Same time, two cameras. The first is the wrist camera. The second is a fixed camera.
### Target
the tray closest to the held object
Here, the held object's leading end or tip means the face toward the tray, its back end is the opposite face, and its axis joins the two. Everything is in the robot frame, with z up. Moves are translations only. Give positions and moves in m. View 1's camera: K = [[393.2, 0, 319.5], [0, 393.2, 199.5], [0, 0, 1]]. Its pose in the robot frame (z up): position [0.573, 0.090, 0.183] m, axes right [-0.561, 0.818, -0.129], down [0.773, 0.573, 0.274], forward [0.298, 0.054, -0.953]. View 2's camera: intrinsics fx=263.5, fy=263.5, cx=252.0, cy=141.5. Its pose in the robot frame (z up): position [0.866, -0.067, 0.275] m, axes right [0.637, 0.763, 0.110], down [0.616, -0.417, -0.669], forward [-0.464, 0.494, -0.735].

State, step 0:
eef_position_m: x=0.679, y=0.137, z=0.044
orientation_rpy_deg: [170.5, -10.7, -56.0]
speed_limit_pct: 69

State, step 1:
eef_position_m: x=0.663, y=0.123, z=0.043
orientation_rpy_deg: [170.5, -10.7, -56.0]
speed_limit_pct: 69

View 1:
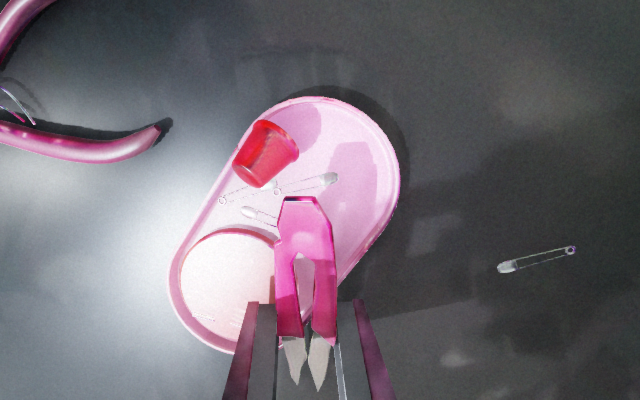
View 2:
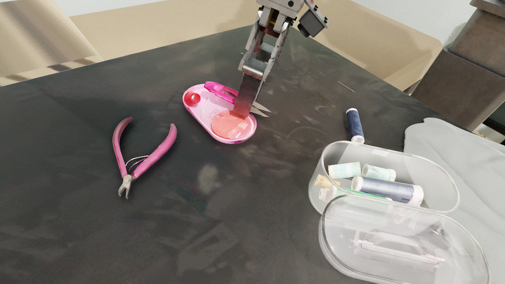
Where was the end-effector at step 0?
x=0.679, y=0.137, z=0.044
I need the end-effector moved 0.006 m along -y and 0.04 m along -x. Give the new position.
x=0.623, y=0.117, z=0.043
